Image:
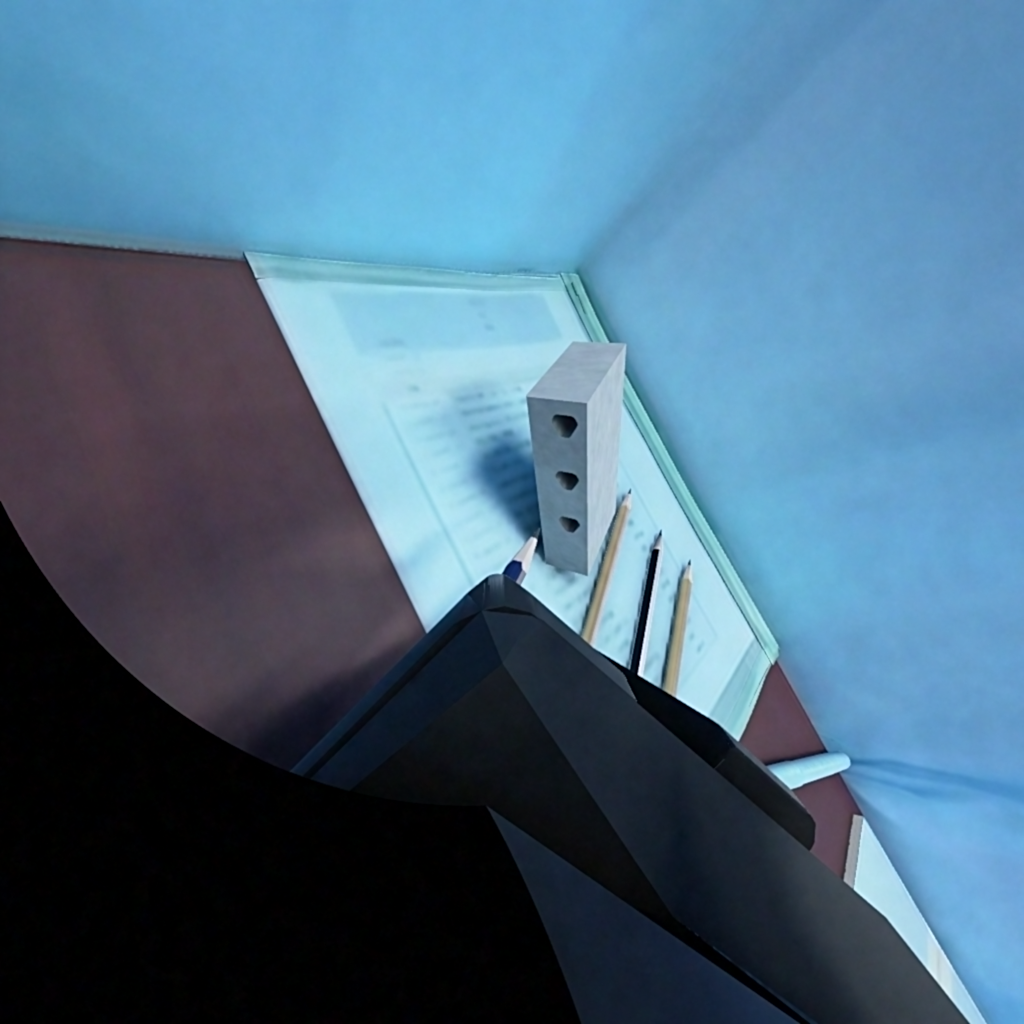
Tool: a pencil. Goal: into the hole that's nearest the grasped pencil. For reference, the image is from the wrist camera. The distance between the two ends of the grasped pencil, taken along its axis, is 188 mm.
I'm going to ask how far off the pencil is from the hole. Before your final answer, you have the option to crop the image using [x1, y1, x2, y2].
[460, 420, 660, 620]
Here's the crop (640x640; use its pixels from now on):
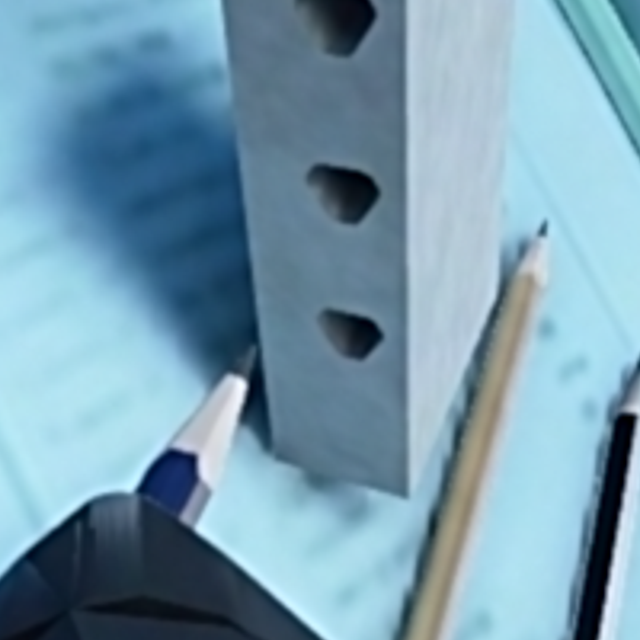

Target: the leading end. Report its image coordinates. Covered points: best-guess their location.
(255, 345)

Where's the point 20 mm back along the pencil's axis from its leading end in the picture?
(182, 481)

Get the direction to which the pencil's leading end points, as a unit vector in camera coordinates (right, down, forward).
[0.40, -0.64, 0.66]

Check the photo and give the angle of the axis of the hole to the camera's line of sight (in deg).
44°

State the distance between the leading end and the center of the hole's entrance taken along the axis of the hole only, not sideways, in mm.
28.7 mm

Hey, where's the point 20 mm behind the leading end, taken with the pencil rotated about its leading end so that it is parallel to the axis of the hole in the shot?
(175, 485)

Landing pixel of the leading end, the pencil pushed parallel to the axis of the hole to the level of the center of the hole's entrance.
(348, 184)

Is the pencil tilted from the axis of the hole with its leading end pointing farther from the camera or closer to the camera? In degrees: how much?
Farther, 4°

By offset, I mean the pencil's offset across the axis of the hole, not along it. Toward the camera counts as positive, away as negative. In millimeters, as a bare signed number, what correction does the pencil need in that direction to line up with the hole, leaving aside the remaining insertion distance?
-1.6

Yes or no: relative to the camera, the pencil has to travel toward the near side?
No
